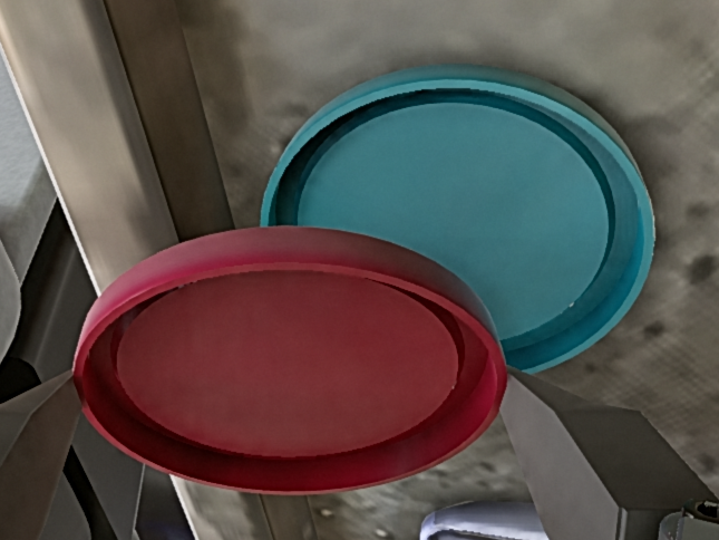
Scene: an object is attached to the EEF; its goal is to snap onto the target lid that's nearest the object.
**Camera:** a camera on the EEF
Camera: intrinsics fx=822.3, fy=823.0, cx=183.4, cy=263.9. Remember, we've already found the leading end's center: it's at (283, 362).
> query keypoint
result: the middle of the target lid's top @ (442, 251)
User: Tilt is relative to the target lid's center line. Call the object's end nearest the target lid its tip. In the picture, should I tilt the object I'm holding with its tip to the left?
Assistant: No
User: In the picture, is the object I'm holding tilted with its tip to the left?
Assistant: Yes
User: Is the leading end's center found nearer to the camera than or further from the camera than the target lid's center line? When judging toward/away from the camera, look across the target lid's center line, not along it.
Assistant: further
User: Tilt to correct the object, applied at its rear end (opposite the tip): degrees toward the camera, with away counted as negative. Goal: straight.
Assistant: 10°
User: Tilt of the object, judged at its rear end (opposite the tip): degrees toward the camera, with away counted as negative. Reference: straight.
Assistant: -10°
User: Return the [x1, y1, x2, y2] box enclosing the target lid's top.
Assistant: [260, 77, 657, 384]
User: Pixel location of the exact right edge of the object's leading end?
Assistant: (491, 368)
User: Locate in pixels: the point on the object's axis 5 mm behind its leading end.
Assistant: (283, 383)
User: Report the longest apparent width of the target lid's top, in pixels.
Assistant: 397
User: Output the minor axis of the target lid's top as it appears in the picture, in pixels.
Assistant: 306
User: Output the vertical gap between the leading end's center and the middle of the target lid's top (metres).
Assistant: 0.0360
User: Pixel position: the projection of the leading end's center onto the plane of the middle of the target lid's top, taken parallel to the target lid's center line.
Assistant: (314, 253)
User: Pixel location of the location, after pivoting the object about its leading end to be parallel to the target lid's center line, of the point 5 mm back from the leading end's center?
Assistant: (278, 380)
